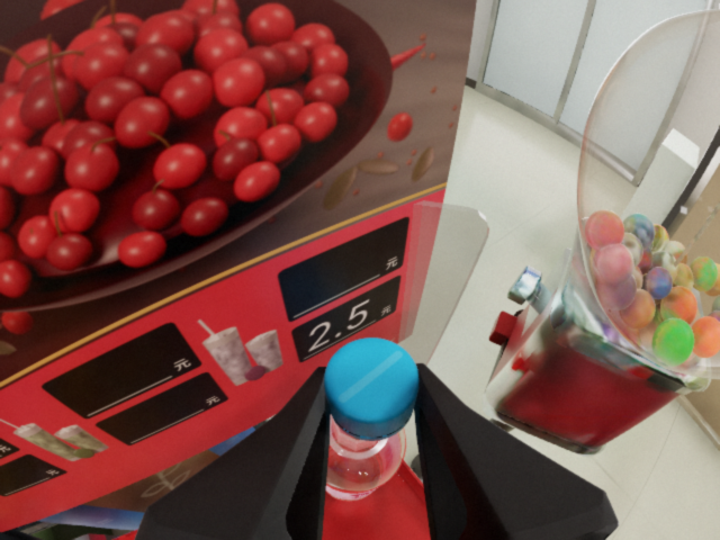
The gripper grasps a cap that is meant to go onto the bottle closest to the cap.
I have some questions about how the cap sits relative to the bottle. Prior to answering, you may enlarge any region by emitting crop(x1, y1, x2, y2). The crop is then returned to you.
crop(280, 330, 450, 500)
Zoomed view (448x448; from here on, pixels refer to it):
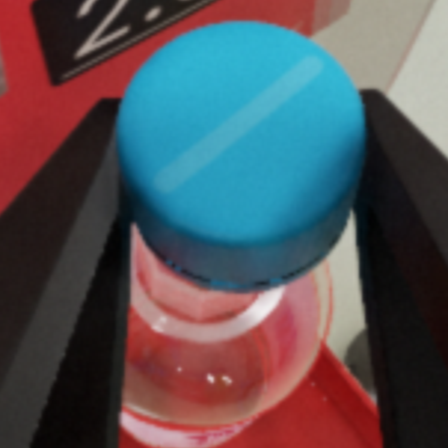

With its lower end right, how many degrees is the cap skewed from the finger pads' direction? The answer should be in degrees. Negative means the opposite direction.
0

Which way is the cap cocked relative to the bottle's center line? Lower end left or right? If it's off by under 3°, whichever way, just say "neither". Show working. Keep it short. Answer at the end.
Lower end at (241, 186)
20 mm back along its center line: (241, 124)
If it were straight, that would be at (255, 129)
The difference has a component of 15.1 px left
At about 8.88 px/mm, that's 15.1 / 8.88 = 1.7 mm
Its top leans asin(1.7 / 20) = 5° that way, so its lower end points right
=> right

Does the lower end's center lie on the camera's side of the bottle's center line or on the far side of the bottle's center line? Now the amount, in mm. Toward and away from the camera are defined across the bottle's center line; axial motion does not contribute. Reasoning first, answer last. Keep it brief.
Lower end at (241, 186), bottle at (209, 230)
Gap along the axis ≈ 31.9 mm
Pushed straight on, it lands at (225, 248)
Its miss has a component of 13.9 px towards the camera
Scale that way ≈ 5.72 px/mm
Offset = 13.9 / 5.72 = 2.4 mm
=> camera's side, 2.4 mm
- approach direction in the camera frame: [-0.05, 0.65, 0.76]
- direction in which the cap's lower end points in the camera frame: [0.03, 0.68, 0.74]
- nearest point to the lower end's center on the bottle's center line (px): (221, 165)
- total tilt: 5°
